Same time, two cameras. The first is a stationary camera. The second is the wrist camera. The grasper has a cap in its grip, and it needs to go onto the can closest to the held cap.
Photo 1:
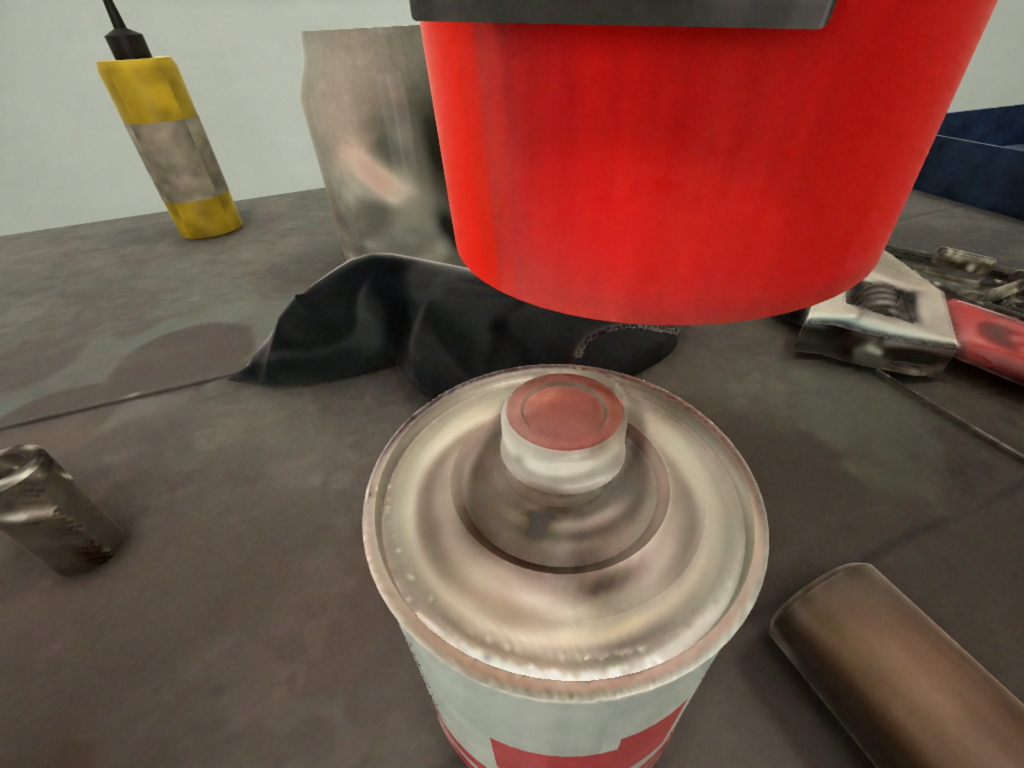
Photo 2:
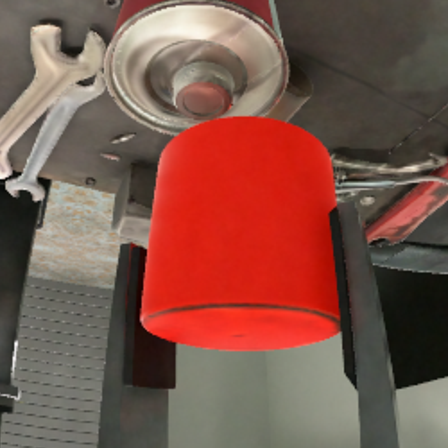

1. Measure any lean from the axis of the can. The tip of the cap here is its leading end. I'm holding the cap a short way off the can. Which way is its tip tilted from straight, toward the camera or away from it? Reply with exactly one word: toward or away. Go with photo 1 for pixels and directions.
away
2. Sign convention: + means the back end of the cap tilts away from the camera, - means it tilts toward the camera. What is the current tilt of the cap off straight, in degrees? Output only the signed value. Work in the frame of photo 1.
-3
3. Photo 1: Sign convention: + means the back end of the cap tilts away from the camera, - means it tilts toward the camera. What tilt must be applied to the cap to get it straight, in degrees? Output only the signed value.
+3
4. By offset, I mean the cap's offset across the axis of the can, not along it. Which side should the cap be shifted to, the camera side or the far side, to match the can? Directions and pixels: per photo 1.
The camera side, 9.9 mm.
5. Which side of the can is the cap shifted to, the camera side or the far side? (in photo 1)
The far side, 9.9 mm.
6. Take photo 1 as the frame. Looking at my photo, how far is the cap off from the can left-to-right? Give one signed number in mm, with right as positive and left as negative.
+10.4 mm
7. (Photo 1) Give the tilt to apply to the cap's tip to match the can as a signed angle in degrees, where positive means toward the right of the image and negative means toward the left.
-2°
